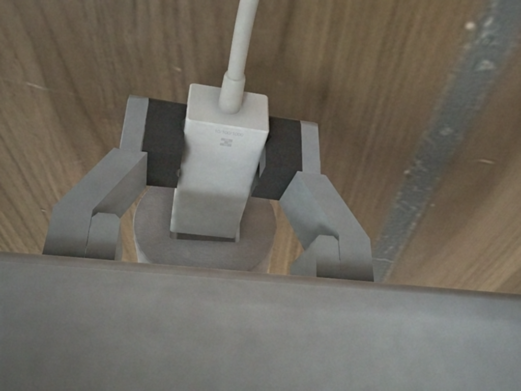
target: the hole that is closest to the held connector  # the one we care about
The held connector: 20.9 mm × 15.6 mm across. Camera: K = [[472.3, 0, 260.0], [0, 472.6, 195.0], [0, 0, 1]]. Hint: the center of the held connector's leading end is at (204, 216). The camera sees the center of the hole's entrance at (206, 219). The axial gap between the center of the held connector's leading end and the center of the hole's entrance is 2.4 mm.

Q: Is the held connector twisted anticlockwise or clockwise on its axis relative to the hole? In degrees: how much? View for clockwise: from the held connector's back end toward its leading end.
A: 1 degree anticlockwise
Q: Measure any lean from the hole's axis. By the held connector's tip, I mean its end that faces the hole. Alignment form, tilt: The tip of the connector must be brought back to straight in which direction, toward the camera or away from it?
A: The tip must be brought back 2° toward the camera.
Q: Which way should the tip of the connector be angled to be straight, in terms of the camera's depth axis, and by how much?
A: Toward the camera, 2°
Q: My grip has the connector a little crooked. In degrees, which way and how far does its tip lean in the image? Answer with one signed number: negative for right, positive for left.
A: 6°
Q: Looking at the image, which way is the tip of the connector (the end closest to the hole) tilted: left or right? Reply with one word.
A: left
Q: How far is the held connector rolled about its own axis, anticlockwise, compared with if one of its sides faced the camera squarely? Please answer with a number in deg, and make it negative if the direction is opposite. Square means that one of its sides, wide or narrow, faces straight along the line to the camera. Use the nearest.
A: 7
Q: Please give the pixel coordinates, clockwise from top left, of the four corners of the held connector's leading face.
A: (174, 193), (235, 200), (235, 239), (169, 232)
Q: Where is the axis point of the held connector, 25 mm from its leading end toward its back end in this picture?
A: (214, 167)
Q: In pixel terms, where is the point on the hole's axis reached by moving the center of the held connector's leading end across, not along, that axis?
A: (206, 214)
